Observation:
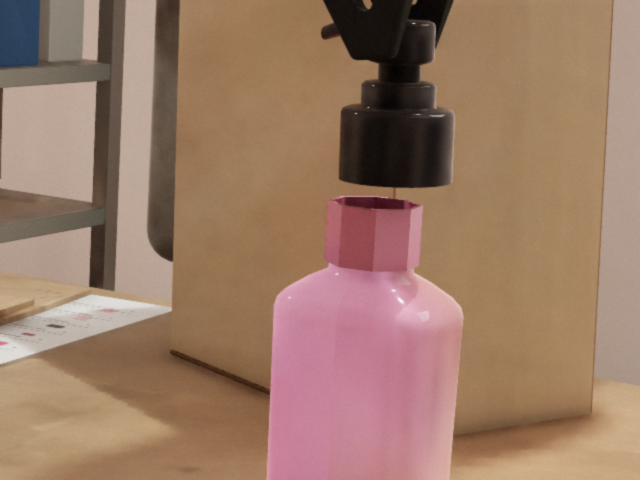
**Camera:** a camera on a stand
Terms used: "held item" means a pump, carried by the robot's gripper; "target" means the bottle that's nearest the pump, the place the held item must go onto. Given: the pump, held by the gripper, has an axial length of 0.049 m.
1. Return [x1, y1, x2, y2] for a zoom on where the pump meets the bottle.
[300, 20, 540, 260]
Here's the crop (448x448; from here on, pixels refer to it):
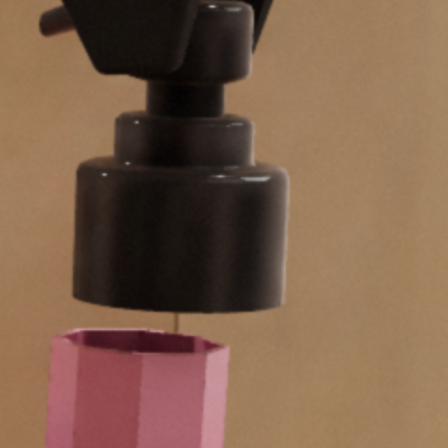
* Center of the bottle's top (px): [140, 341]
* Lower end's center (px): [177, 298]
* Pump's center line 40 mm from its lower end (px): [187, 57]
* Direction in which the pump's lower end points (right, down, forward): [-0.03, 0.99, 0.17]
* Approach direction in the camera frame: [-0.06, 0.98, 0.17]
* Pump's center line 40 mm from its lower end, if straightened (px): [193, 57]
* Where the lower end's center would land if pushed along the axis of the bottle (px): [174, 345]

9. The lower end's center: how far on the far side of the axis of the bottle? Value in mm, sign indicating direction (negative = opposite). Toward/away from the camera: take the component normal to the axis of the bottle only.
-3.1

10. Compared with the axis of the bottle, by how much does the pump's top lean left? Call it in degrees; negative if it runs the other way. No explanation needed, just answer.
1

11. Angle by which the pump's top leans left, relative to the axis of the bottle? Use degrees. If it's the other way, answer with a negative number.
1
